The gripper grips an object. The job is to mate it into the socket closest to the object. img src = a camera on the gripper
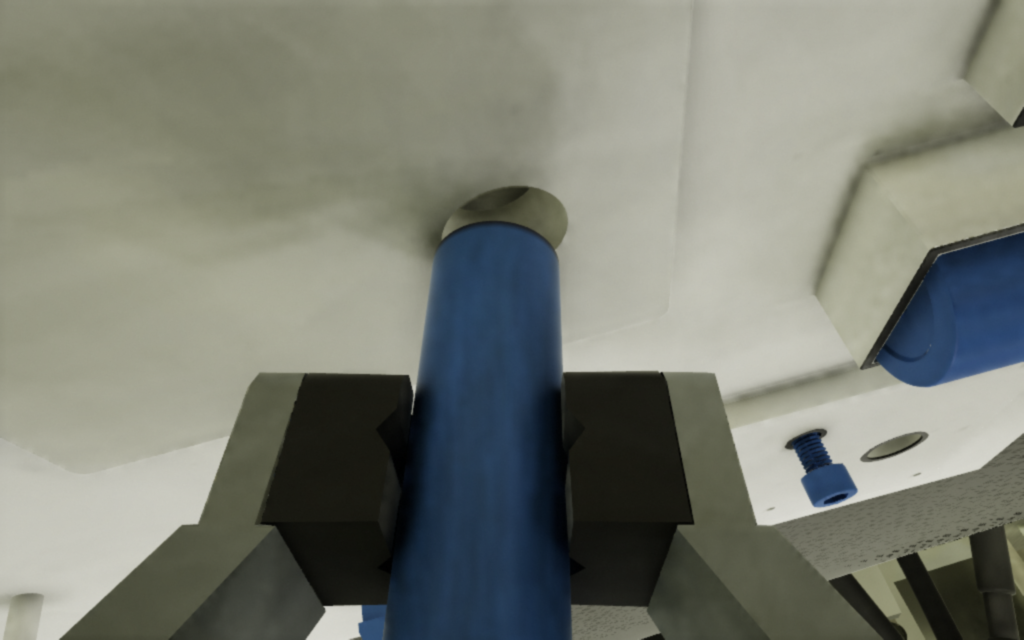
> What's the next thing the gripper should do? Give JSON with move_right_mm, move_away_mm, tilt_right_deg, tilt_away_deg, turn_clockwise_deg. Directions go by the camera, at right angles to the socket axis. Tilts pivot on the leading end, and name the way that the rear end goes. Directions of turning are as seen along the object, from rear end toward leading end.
{"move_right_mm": 2.2, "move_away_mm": 0.7, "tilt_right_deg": 13, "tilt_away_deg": 6, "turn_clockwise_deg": 0}
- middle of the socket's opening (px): (505, 235)
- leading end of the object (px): (496, 264)
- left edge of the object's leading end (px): (435, 271)
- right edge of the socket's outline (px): (567, 218)
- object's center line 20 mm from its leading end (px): (489, 399)
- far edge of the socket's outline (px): (515, 273)
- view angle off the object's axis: 46°
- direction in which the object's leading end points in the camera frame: [0.02, -0.78, 0.63]
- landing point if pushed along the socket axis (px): (488, 236)
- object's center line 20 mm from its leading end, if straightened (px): (532, 401)
